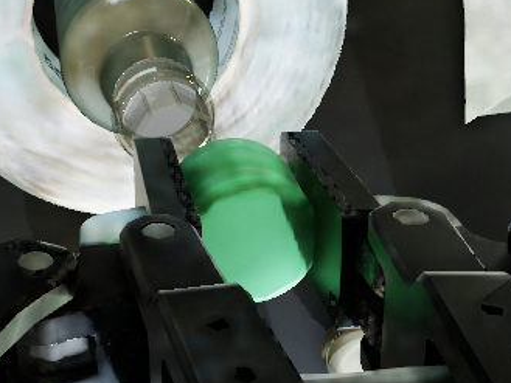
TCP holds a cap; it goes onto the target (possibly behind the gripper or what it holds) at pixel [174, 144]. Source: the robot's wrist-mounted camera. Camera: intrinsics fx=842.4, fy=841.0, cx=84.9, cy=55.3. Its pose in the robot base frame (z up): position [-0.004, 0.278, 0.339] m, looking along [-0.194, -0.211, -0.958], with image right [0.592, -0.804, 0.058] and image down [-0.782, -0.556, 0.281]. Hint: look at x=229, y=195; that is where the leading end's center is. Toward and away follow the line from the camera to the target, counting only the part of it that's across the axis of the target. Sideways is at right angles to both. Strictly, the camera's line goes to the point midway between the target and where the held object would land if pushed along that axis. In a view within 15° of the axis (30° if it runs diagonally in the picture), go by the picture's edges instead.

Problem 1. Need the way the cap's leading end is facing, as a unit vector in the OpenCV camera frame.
[-0.05, -0.33, 0.94]

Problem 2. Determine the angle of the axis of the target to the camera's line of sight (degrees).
24

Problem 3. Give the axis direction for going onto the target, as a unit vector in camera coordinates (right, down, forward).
[-0.06, -0.28, 0.96]

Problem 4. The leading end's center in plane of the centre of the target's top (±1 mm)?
no

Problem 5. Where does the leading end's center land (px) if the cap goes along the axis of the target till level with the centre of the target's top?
x=203, y=143

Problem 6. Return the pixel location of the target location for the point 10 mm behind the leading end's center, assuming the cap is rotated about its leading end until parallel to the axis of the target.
x=241, y=218

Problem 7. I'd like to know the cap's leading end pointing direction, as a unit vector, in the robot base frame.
[0.05, 0.02, -1.00]

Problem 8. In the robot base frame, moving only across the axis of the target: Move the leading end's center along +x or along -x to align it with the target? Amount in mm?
4.0 mm -x

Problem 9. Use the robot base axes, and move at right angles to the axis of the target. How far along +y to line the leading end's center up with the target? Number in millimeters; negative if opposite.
5.1

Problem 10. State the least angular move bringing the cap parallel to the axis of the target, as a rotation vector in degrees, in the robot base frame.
[-1, 3, 0]

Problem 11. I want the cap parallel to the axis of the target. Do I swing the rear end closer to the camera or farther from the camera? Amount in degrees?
3 degrees closer

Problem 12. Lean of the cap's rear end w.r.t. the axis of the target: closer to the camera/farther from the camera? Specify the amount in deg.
3 degrees farther
